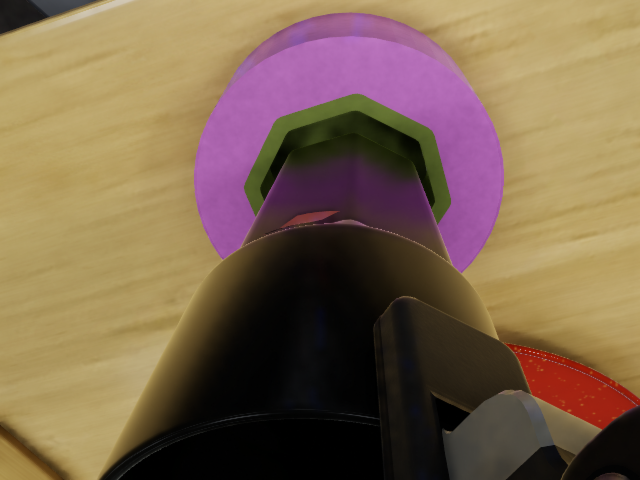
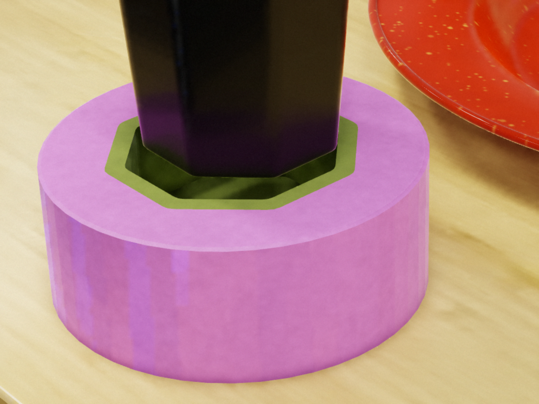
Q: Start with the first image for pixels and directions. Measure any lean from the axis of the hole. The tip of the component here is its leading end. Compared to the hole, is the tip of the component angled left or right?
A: Right.

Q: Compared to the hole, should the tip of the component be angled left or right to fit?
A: Left.

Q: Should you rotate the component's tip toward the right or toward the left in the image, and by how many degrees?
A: Toward the left, 2°

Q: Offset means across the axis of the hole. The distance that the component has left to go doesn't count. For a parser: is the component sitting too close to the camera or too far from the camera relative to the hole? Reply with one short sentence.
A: It is too far from the camera.
